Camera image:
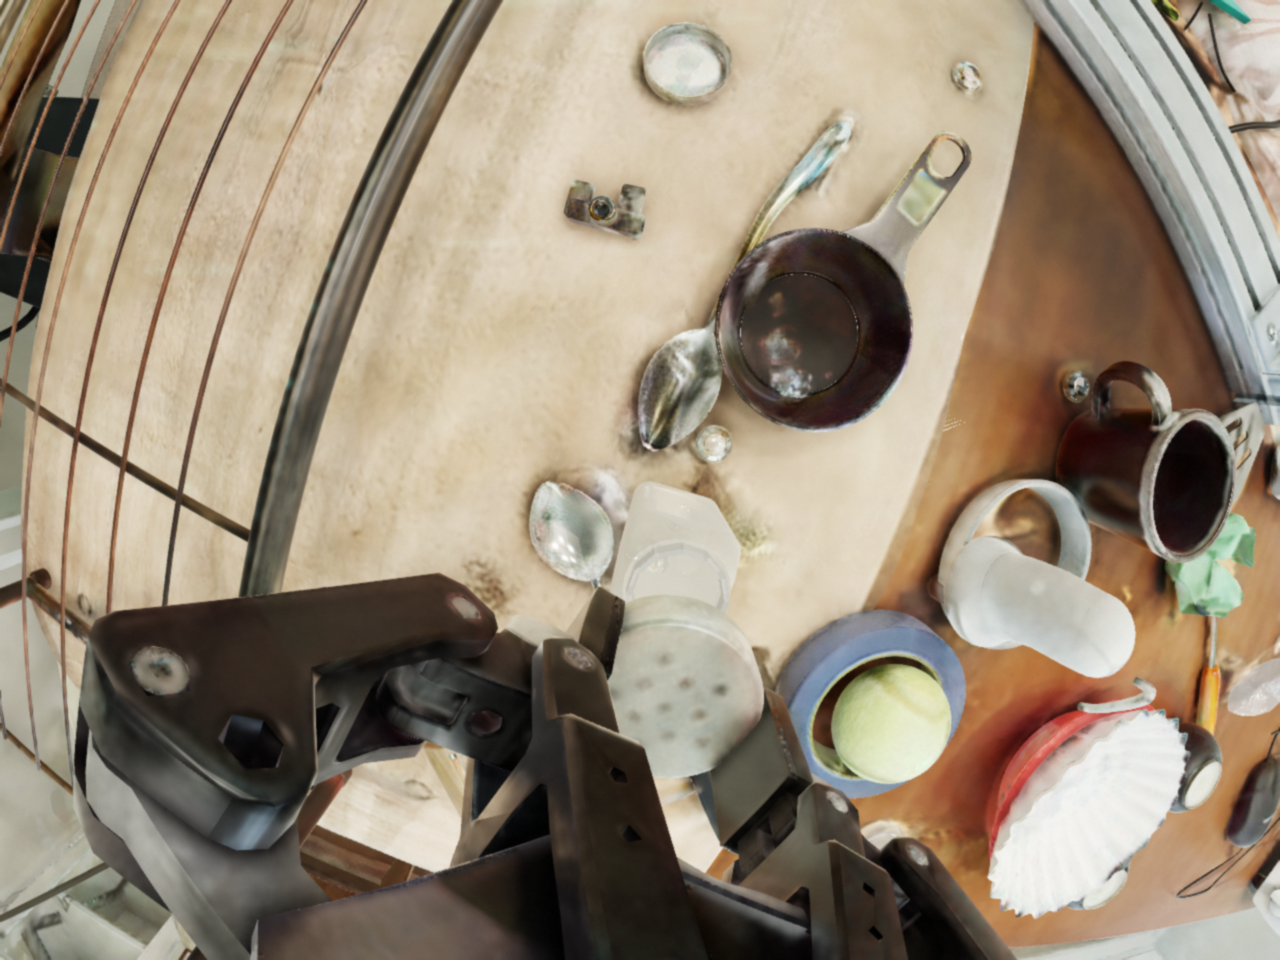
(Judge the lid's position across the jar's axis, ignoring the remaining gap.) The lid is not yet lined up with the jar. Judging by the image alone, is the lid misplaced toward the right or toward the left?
Toward the left
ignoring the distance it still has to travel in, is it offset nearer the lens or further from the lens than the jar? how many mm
nearer the lens, 7 mm
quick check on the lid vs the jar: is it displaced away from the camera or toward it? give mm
toward the camera, 7 mm
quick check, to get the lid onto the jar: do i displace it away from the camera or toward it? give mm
away from the camera, 7 mm
